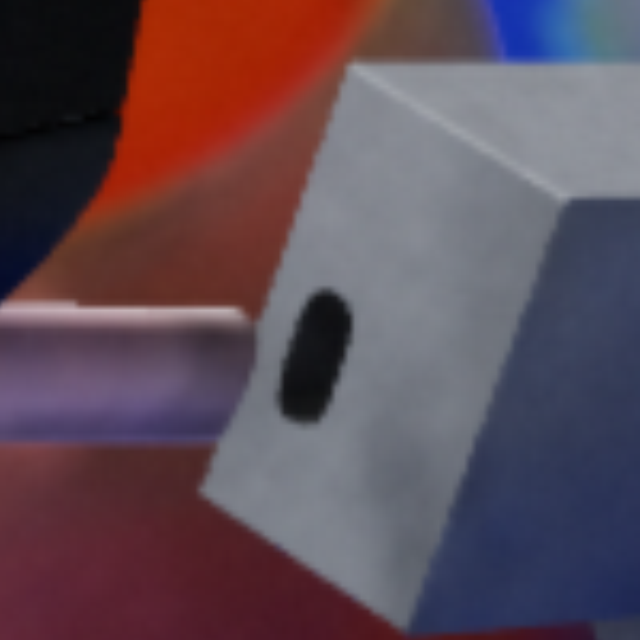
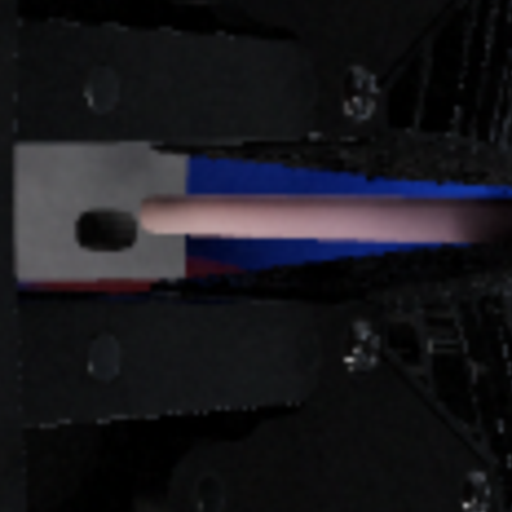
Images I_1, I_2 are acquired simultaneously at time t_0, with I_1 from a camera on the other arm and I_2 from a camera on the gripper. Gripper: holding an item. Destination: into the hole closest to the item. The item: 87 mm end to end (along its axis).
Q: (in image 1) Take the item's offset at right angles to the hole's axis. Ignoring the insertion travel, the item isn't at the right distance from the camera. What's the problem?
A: It's too close to the camera.
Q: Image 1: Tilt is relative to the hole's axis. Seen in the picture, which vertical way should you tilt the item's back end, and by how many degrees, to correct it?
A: Down, 2.0°
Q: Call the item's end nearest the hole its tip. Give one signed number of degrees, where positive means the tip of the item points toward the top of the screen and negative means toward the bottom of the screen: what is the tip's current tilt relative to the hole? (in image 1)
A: -2.0
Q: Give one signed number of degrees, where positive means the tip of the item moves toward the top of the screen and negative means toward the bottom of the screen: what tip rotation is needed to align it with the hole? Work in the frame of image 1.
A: 2.0
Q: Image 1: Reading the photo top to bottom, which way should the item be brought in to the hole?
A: Toward the top
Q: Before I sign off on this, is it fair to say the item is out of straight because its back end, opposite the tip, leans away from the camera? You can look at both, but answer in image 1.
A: No
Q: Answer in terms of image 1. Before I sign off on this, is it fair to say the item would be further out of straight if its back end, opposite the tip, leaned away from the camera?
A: No
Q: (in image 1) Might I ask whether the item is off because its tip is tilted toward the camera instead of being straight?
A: No
